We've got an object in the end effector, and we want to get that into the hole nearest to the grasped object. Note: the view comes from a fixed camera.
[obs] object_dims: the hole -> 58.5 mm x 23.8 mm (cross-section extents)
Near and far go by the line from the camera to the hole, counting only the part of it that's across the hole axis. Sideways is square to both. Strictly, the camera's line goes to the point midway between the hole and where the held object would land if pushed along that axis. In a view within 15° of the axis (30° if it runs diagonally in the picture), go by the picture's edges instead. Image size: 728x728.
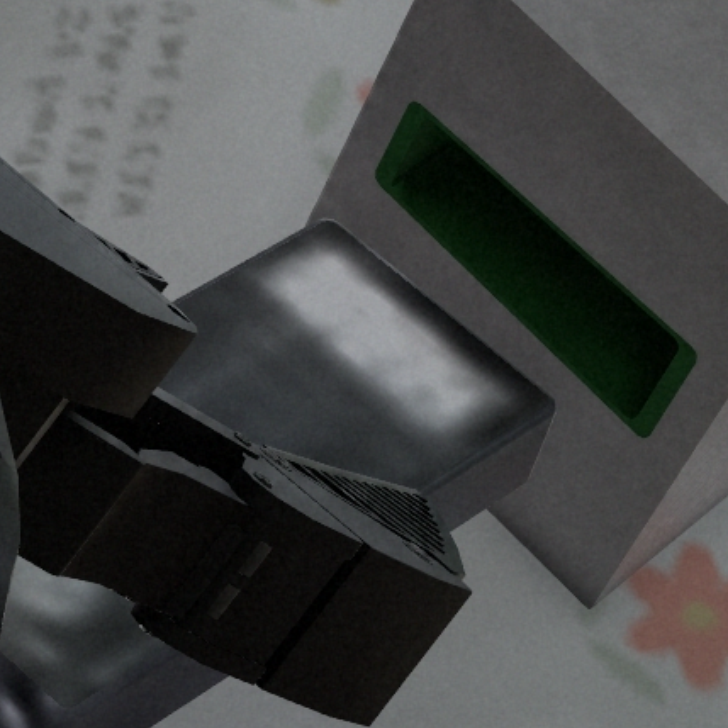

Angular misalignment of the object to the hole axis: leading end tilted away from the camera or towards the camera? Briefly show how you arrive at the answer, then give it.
Leading end at x=433, y=339
50 mm back along its center line: x=219, y=468
If it were straight, that would be at x=224, y=494
The difference has a component of 9.6 px towards the camera
At about 3.48 px/mm, that's 9.6 / 3.48 = 2.8 mm
Its tail end leans asin(2.8 / 50) = 3° that way, so its leading end points away from the camera
Final answer: away
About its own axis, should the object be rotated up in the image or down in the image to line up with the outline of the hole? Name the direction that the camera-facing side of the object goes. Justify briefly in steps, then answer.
Across its leading end, its midline runs from x=321, y=241 to x=548, y=440
Matched to the hole, that would run from x=327, y=226 to x=541, y=454
So it's rolled about 8° up in the image
Final answer: down
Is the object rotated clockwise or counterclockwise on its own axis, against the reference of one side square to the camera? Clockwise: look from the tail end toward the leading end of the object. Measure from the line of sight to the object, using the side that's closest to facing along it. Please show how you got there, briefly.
Across its leading end, its midline runs from x=321, y=241 to x=548, y=440
Square to the camera, that would run from x=350, y=201 to x=517, y=478
So it's rolled about 27° counterclockwise
Final answer: counterclockwise
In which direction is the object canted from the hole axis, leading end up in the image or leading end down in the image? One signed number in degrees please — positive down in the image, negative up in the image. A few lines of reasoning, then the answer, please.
Leading end at x=433, y=339
50 mm back along its center line: x=219, y=468
If it were straight, that would be at x=224, y=494
The difference has a component of 23.2 px up in the image
At about 6.44 px/mm, that's 23.2 / 6.44 = 3.6 mm
Its tail end leans asin(3.6 / 50) = 4° that way, so its leading end points down in the image
Final answer: +4
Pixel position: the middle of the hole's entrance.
x=532, y=264
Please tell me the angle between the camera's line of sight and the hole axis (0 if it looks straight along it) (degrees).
52°
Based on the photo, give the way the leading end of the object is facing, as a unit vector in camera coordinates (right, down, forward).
[0.66, -0.38, 0.65]
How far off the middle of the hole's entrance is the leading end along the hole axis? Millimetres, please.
25.3 mm
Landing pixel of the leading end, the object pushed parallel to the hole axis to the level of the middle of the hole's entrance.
x=532, y=266
